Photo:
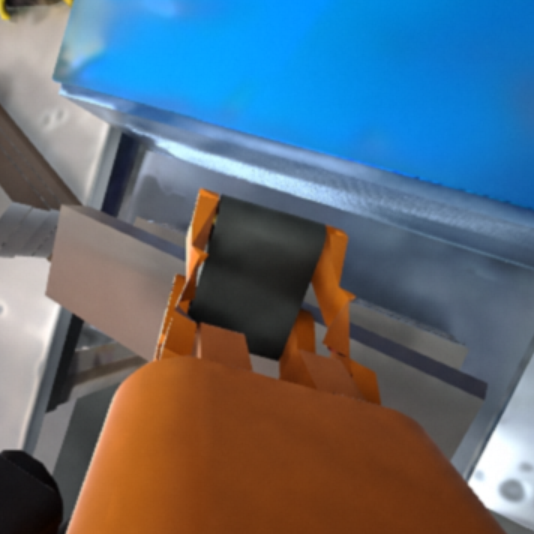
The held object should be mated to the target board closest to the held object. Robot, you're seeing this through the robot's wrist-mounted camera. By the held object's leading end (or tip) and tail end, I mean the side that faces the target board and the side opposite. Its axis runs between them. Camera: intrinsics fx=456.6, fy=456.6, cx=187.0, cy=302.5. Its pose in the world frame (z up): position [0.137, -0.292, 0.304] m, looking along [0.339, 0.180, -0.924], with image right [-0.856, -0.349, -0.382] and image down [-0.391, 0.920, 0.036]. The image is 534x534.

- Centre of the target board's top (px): (264, 315)
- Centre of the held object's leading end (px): (223, 325)
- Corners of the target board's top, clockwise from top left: (136, 215), (471, 348), (423, 441), (110, 291)
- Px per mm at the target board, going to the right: 2.0
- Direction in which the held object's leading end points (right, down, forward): [0.58, -0.12, 0.81]
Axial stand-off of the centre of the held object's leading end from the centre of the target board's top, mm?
Can't tell exactly when looking along the axis: probably 45 to 69 mm. A look from the side would help.
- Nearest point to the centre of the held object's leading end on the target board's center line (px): (234, 323)
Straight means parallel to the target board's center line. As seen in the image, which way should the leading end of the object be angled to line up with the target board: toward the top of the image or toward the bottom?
bottom
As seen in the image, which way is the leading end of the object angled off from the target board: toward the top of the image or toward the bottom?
top
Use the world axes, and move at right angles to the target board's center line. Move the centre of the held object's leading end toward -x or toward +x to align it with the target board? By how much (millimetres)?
4.2 mm -x
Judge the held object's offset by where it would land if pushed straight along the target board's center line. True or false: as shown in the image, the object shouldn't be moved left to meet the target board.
True
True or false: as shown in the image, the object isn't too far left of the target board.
False
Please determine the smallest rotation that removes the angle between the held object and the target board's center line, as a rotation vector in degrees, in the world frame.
[10, -10, 0]
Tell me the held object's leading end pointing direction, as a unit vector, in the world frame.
[-0.18, -0.17, -0.97]
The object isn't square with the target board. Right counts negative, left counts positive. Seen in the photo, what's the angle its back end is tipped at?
13°
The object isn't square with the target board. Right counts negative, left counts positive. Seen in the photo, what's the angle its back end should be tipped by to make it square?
-13°
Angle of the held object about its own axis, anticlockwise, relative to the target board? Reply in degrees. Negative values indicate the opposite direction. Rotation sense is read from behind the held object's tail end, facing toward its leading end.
0
